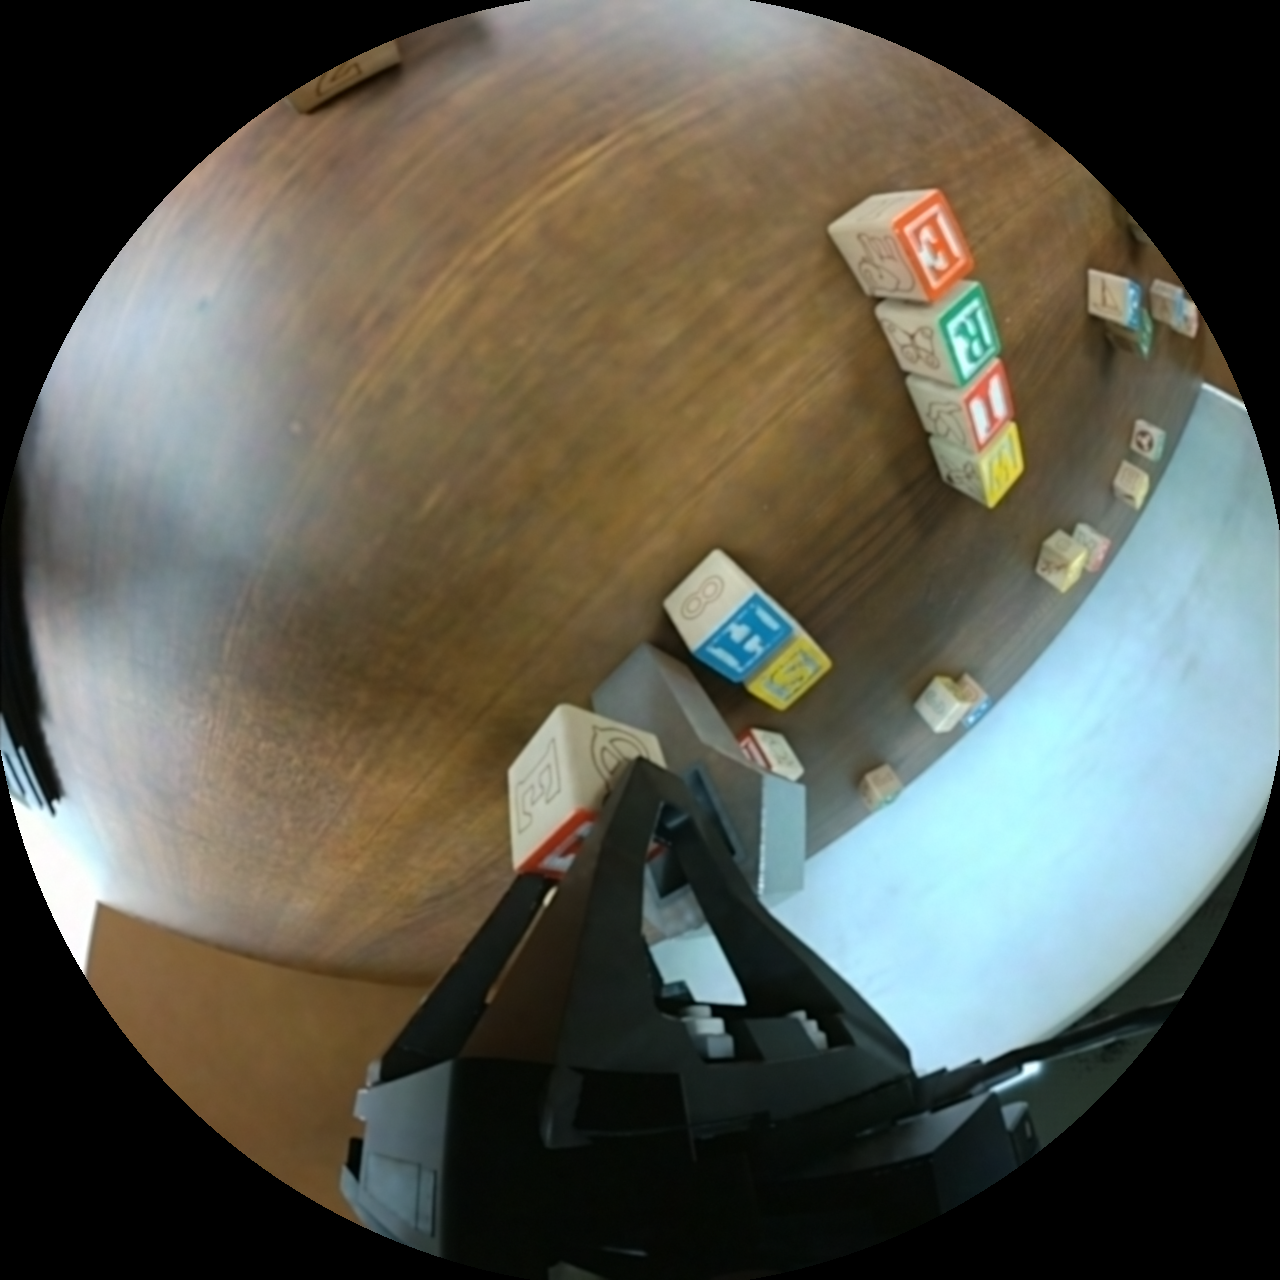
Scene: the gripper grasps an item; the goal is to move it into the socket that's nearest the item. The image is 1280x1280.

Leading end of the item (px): [638, 811]
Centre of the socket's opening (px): [679, 835]
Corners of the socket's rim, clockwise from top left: [632, 818], [697, 768], [736, 854], [660, 900]
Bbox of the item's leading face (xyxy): [598, 735, 691, 885]
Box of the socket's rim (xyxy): [632, 768, 736, 900]
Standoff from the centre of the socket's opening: 24.2 mm
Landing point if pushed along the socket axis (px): [694, 822]
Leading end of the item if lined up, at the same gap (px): [621, 826]
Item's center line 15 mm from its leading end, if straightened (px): [594, 802]
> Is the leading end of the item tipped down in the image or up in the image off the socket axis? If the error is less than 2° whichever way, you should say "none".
none
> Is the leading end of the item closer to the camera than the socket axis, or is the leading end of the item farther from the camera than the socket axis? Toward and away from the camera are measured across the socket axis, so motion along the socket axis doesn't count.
Closer
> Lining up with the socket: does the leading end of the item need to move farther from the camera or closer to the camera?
Farther
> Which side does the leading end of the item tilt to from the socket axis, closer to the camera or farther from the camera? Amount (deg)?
8° closer
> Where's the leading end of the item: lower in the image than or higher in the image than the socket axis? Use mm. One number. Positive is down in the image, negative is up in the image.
-4.7
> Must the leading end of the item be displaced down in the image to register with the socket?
Yes
